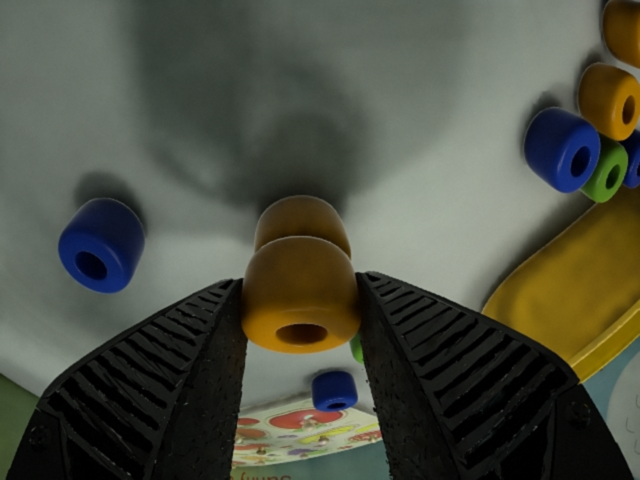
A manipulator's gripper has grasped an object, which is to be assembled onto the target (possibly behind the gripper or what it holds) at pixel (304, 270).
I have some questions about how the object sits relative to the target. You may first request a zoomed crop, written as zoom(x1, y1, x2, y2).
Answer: zoom(200, 190, 410, 400)
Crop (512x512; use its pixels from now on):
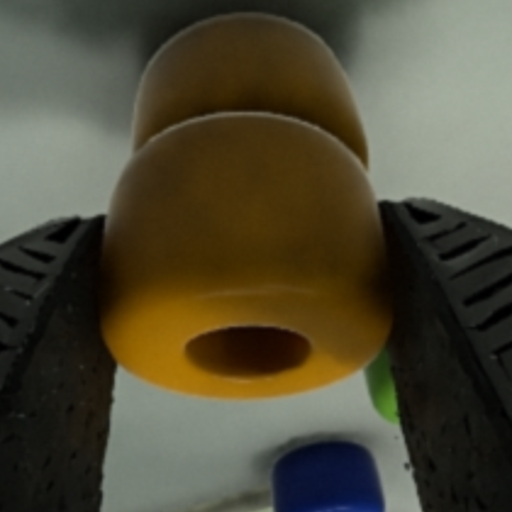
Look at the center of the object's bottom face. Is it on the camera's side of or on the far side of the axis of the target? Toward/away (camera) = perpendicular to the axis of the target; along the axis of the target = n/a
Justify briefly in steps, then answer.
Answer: Leading end at [242, 191], target at [254, 195]
Gap along the axis ≈ 2.4 mm
Pushed straight on, it lands at [240, 175]
Its miss has a component of 21.1 px towards the camera
Scale that way ≈ 6.48 px/mm
Offset = 21.1 / 6.48 = 3.3 mm
=> Camera's side
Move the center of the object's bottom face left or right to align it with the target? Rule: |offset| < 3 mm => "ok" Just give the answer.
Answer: ok
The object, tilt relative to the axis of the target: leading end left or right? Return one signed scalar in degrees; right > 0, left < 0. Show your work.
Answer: Leading end at [242, 191]
10 mm back along its center line: [244, 271]
If it were straight, that would be at [250, 262]
The difference has a component of 6.9 px left
At about 10.24 px/mm, that's 6.9 / 10.24 = 0.7 mm
Its tail end leans asin(0.7 / 10) = 4° that way, so its leading end points right
=> +4
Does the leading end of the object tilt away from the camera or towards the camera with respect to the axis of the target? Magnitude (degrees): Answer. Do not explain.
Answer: 8° towards
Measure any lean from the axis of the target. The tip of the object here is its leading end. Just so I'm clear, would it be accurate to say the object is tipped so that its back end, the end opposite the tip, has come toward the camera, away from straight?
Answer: No
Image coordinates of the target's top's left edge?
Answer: [139, 208]
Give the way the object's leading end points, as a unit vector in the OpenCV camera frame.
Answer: [-0.07, -0.73, 0.68]
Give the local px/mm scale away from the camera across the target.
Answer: 6.3
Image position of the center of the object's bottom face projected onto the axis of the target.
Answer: [256, 210]
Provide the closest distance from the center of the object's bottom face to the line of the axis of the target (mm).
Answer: 3.5
